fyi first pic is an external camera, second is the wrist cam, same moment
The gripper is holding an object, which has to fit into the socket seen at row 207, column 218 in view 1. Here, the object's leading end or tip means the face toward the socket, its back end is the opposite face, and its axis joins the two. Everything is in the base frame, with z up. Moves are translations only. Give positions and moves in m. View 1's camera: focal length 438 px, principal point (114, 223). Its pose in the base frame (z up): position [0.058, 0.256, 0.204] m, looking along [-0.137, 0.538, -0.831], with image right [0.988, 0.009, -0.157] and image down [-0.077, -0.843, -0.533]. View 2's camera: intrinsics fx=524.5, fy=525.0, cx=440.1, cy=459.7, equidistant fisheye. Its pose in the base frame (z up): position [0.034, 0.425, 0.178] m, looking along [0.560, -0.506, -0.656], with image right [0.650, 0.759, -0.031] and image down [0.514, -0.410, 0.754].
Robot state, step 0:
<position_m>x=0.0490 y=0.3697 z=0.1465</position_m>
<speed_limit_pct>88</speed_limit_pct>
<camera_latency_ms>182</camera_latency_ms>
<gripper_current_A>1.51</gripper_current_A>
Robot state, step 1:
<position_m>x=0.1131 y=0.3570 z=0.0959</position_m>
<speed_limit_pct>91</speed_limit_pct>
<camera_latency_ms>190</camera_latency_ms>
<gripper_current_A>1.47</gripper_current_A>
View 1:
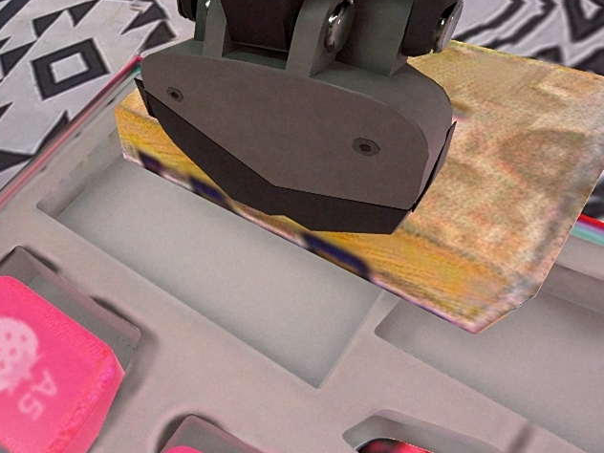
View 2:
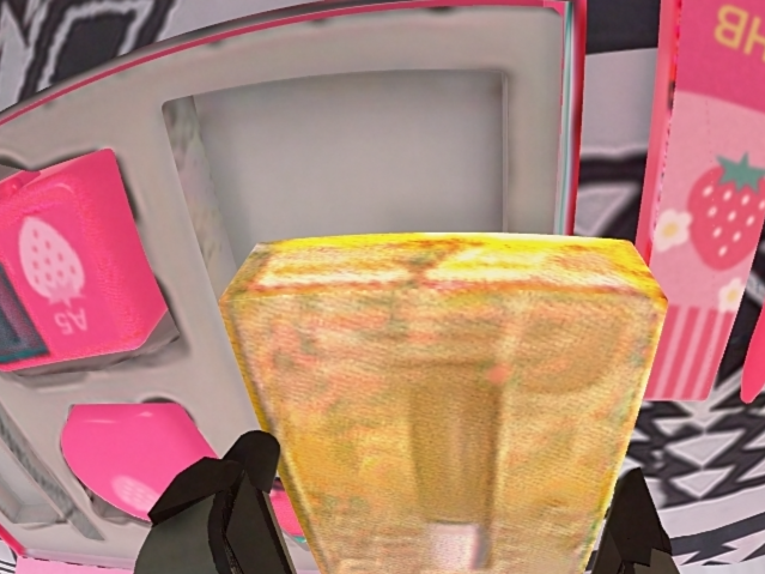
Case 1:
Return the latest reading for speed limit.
91%

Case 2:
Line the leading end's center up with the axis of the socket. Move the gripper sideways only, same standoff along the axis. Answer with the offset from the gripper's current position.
x=-0.0372 y=-0.0023 z=0.0000

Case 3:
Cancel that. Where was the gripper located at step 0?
x=0.0490 y=0.3697 z=0.1465

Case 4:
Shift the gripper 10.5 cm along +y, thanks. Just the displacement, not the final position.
x=0.0000 y=0.1050 z=0.0000
